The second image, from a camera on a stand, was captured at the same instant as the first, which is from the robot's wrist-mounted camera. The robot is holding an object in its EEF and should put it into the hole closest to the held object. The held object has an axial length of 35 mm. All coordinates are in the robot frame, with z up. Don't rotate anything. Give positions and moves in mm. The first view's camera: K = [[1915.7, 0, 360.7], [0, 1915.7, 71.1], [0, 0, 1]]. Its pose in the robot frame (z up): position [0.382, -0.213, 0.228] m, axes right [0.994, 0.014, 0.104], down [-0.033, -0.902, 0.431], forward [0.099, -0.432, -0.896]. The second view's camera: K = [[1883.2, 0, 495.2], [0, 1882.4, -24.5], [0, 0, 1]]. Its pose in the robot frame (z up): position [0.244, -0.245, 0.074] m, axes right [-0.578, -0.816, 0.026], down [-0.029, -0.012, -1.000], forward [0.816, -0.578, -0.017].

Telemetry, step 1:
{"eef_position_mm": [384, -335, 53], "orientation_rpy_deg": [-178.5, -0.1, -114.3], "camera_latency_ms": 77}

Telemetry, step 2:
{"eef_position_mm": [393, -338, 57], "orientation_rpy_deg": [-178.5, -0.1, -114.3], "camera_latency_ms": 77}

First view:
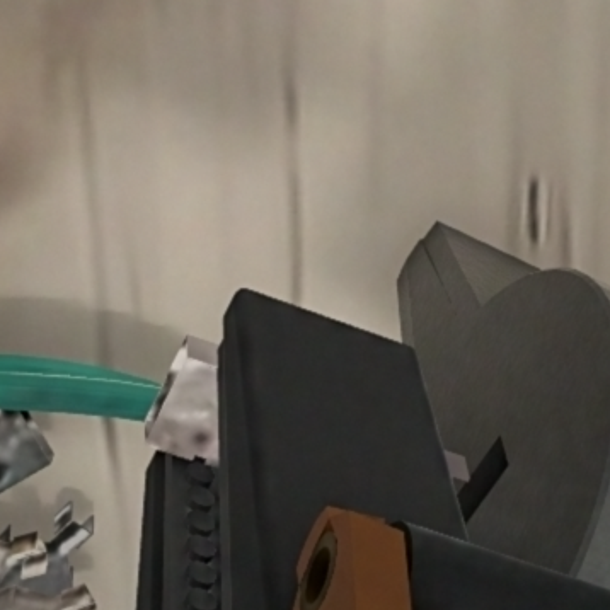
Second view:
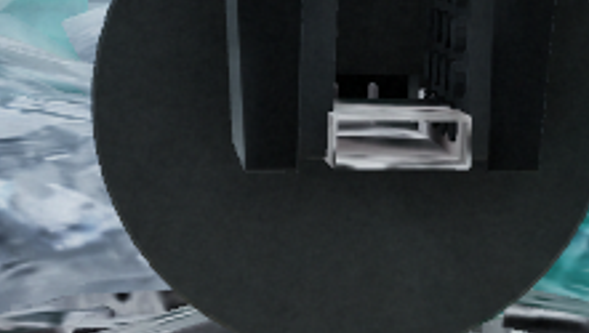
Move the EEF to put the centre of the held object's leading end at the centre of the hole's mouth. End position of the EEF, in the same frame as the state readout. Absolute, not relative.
[395, -340, 57]
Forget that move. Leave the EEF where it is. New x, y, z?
[393, -338, 57]
